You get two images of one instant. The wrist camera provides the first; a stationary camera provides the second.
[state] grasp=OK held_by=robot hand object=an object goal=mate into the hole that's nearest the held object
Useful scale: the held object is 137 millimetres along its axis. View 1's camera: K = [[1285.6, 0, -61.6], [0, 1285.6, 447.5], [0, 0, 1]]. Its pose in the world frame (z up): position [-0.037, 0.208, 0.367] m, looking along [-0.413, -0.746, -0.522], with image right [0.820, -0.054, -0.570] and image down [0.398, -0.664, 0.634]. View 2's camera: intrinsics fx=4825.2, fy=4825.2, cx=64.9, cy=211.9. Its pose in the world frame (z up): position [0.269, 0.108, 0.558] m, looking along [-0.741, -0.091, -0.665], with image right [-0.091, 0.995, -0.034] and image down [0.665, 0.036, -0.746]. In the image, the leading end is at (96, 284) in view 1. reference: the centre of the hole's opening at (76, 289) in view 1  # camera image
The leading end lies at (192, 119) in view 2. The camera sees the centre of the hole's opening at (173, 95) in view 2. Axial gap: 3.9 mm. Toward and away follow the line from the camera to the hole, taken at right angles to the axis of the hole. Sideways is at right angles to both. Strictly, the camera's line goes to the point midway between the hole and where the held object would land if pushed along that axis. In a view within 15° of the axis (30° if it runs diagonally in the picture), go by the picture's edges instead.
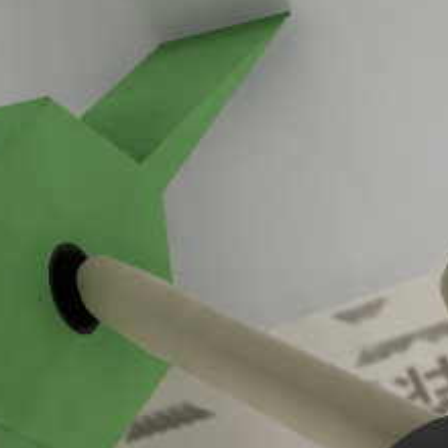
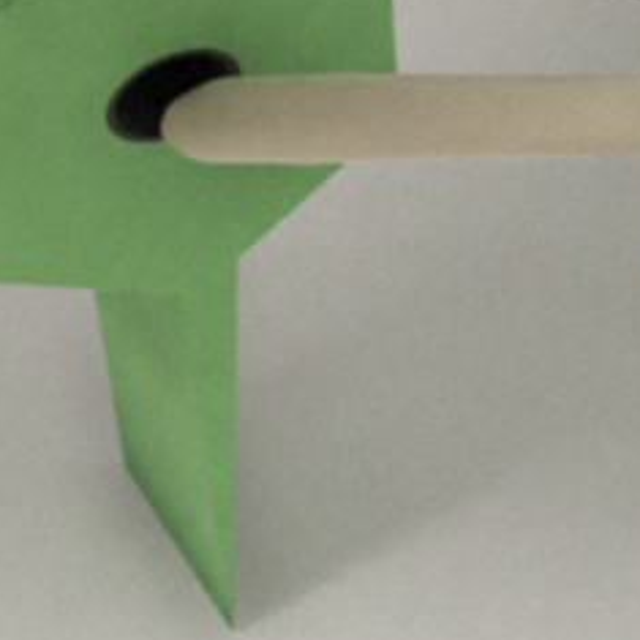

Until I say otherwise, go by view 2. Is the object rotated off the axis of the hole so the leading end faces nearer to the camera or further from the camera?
Further
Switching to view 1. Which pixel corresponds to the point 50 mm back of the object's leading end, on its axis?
(215, 345)
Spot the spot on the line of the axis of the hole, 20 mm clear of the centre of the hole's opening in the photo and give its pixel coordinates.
(181, 280)
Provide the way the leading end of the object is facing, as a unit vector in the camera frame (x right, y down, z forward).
[-0.17, -0.27, 0.95]
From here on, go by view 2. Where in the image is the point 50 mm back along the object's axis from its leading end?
(440, 118)
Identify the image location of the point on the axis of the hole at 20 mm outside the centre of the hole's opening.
(256, 211)
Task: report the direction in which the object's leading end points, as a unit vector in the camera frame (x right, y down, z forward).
[-0.44, -0.02, 0.90]
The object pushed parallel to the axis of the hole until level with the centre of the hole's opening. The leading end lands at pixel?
(176, 98)
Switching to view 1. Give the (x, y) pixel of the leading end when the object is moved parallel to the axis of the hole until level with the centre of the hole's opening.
(76, 286)
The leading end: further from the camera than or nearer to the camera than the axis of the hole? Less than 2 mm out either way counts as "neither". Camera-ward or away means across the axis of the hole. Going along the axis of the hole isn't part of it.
neither
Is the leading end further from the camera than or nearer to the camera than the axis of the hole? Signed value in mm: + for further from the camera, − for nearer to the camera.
0.2
